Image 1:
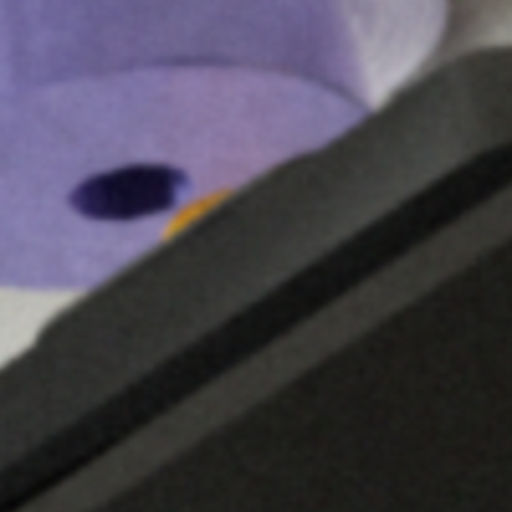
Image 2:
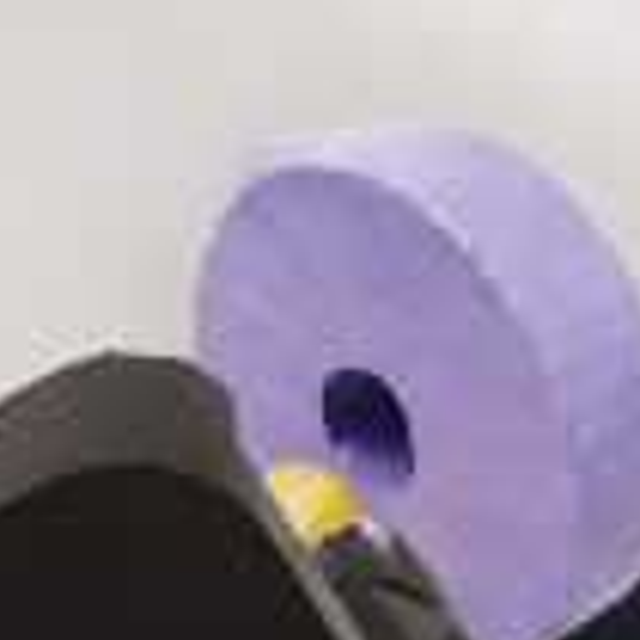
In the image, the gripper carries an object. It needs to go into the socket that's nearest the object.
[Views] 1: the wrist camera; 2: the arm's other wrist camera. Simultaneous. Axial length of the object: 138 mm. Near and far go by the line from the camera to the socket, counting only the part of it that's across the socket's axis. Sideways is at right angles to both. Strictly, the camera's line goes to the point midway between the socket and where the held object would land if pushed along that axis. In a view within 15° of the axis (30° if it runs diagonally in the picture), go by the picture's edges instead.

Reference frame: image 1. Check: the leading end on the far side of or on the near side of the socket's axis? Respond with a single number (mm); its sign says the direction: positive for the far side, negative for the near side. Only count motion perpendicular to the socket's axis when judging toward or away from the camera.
1.4

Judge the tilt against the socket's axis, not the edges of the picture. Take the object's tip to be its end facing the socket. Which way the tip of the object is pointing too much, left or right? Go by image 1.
It points too much to the left.

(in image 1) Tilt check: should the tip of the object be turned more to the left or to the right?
right
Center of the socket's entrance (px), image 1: [132, 193]
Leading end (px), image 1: [206, 212]
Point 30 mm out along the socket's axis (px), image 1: [171, 468]
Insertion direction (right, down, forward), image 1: [-0.17, -0.88, 0.44]
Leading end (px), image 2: [335, 500]
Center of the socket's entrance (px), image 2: [366, 430]
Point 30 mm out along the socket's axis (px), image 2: [124, 547]
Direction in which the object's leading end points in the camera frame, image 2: [0.73, -0.47, 0.50]
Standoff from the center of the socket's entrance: 3.0 mm
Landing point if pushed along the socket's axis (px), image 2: [356, 489]
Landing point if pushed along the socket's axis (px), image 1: [202, 187]
